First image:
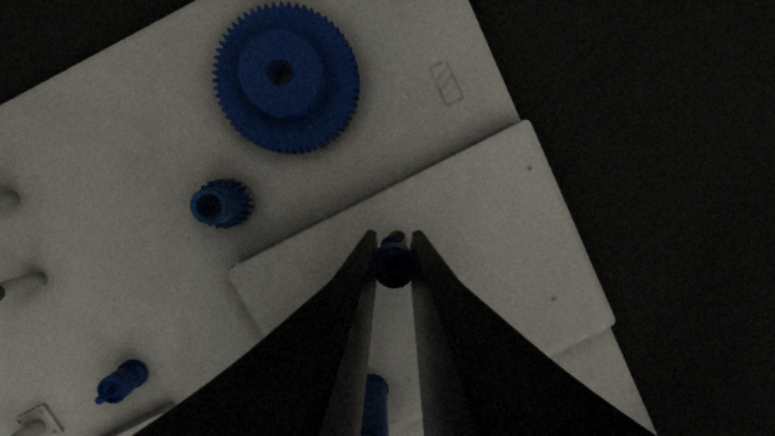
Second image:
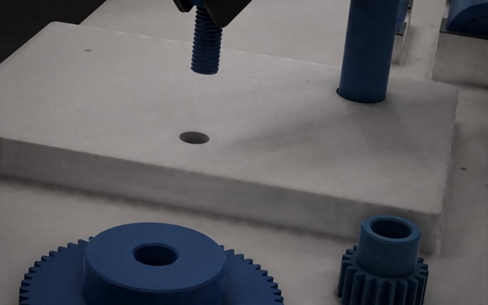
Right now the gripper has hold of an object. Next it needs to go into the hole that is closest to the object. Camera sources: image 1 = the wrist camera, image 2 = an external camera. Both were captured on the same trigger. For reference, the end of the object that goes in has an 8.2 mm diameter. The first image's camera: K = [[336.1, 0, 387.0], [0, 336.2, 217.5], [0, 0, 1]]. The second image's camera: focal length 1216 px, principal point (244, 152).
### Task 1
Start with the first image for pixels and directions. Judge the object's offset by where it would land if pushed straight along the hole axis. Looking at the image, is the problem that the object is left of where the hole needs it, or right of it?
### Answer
It's left of it.
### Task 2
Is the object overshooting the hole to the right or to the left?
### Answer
left
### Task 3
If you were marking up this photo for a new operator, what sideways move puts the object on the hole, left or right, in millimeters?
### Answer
Right, 3.5 mm
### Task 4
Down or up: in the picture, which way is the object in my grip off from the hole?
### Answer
up
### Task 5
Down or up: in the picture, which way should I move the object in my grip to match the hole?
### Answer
down
